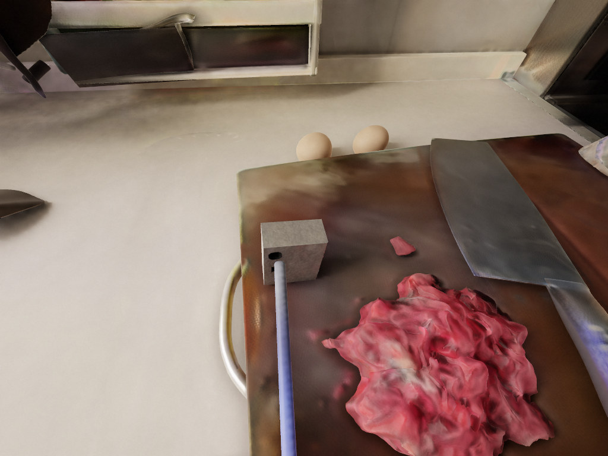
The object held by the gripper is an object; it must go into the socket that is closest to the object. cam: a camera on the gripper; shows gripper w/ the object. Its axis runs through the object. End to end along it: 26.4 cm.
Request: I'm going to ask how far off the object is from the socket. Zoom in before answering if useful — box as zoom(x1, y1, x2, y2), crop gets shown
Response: zoom(230, 220, 330, 320)
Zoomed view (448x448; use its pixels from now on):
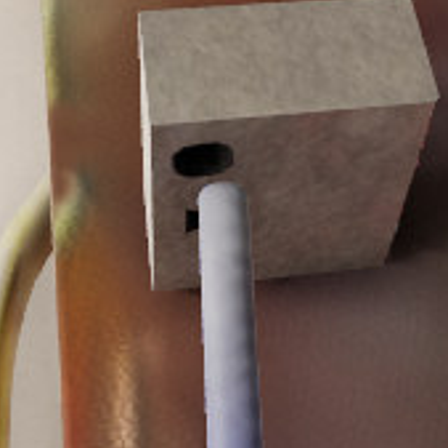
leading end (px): (223, 189)
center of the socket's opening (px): (202, 160)
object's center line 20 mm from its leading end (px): (229, 331)
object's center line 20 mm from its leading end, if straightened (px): (241, 323)
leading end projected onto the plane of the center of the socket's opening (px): (217, 151)
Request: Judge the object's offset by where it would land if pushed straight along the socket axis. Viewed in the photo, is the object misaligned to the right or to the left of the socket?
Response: Right
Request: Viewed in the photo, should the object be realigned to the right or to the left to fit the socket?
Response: Left
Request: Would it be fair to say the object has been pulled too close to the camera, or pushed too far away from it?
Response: pulled
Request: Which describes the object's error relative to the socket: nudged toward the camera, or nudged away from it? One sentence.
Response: It's nudged toward the camera.
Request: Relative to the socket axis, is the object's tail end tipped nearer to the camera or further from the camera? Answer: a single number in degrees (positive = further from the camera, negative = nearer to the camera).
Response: 6.9
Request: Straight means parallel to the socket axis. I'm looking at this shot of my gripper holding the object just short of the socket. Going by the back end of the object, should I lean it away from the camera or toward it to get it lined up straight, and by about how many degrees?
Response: Toward the camera, 6.9°
